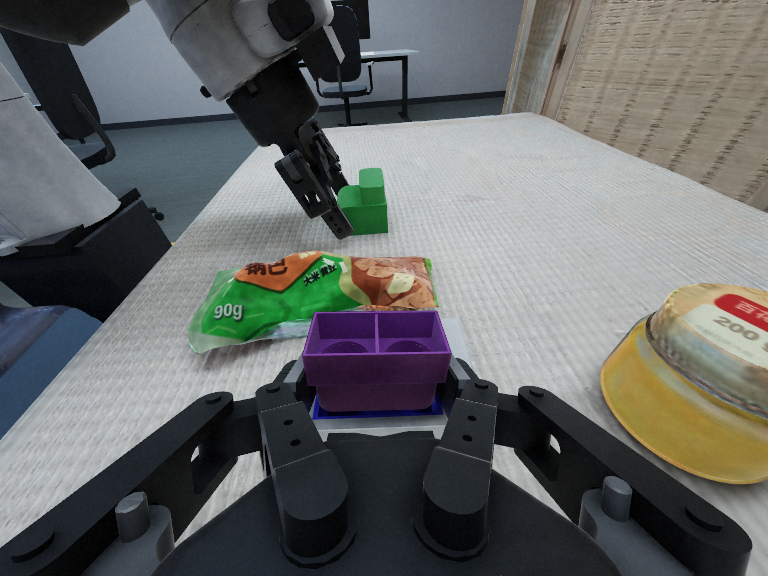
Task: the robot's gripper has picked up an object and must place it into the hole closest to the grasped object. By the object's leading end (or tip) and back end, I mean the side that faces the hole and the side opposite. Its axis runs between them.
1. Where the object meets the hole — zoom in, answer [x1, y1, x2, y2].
[210, 220, 480, 490]
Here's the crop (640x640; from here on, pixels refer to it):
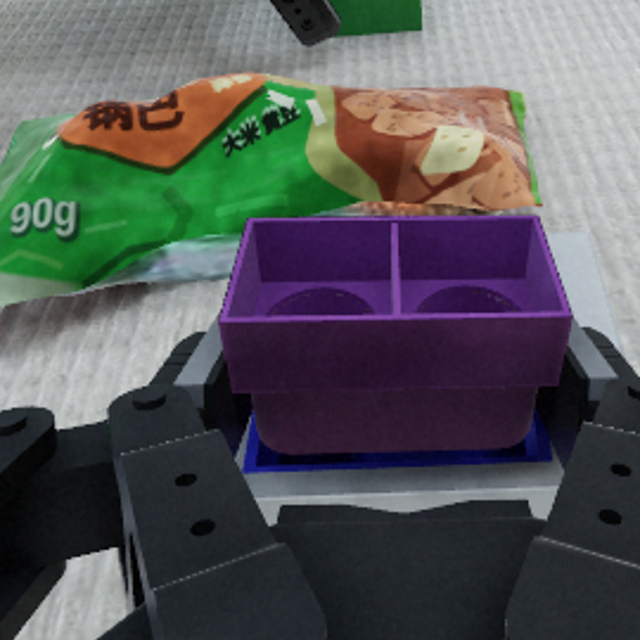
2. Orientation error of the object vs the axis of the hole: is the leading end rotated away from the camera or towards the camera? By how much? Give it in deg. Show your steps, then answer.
If it were straight, the object would be seen about 29° from end-on
It's seen about 39° from end-on
Its back end leans 39 - 29 = 10° away from the camera, so its leading end points towards the camera
Answer: towards, 10°
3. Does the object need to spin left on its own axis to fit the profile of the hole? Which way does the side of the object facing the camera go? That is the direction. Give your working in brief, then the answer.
Across its leading end, its midline runs from (260, 400) to (526, 394)
Matched to the hole, that would run from (261, 396) to (527, 397)
So it's rolled about 2° right
Answer: yes
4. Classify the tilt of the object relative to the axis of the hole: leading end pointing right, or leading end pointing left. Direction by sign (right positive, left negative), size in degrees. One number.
-5
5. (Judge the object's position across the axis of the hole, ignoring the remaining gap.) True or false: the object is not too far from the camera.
True
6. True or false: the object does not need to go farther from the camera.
False
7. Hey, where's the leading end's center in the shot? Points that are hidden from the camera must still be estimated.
(394, 397)
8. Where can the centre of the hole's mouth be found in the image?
(396, 393)
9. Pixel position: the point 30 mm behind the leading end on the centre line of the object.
(395, 297)
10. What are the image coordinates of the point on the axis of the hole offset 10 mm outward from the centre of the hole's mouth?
(393, 372)
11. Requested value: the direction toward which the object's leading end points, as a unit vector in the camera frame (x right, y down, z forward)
[-0.02, 0.86, 0.52]
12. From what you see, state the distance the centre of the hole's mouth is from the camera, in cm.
17.3 cm
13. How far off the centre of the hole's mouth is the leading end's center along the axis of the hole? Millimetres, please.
10.4 mm
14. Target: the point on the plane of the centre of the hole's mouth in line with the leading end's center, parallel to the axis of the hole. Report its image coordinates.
(397, 419)
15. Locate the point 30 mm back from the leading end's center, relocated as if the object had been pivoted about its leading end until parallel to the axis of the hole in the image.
(384, 319)
